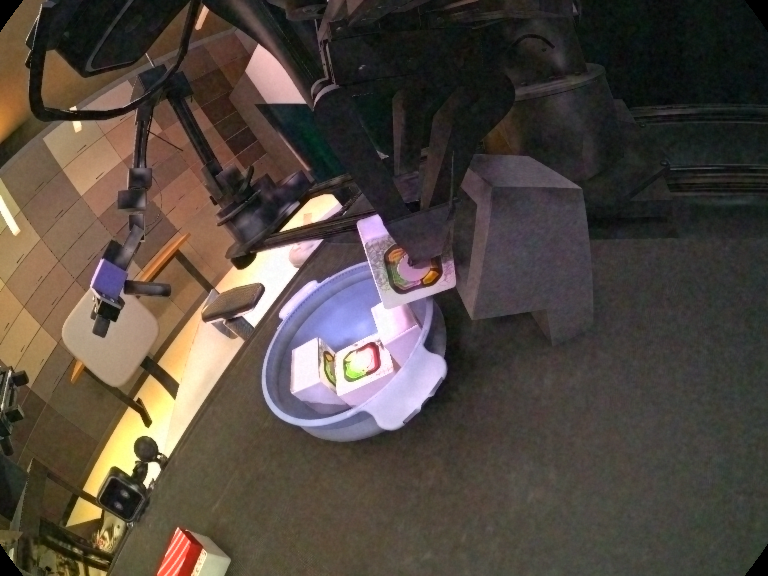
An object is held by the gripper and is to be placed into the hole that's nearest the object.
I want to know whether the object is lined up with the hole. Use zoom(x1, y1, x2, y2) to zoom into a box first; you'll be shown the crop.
zoom(360, 150, 550, 340)
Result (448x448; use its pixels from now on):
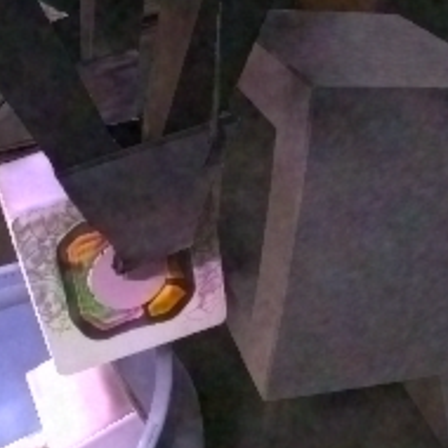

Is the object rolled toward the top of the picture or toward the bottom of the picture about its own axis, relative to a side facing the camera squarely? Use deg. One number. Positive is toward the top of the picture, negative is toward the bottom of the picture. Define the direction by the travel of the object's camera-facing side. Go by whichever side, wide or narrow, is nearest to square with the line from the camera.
-34

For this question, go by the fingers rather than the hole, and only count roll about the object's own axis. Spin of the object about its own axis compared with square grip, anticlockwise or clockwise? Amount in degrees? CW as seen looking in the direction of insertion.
anticlockwise, 4°

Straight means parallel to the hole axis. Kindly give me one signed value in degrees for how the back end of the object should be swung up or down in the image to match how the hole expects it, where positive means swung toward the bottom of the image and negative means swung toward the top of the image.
-13°

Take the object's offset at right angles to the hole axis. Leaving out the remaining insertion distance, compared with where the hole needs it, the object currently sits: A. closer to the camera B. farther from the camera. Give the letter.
B

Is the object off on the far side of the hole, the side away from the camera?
Yes

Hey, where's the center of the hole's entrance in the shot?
(241, 201)

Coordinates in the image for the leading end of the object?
(198, 218)

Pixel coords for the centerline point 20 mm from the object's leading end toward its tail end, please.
(105, 248)

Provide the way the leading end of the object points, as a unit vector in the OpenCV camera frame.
[0.95, -0.32, 0.03]

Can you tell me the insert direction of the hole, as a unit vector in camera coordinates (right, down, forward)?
[0.99, -0.11, 0.08]

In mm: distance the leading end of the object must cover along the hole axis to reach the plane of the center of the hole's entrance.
6 mm

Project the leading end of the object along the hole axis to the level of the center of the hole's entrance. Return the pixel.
(226, 216)

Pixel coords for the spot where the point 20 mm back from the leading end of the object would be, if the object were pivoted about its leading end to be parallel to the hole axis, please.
(101, 226)

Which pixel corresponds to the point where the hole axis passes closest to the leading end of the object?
(212, 203)
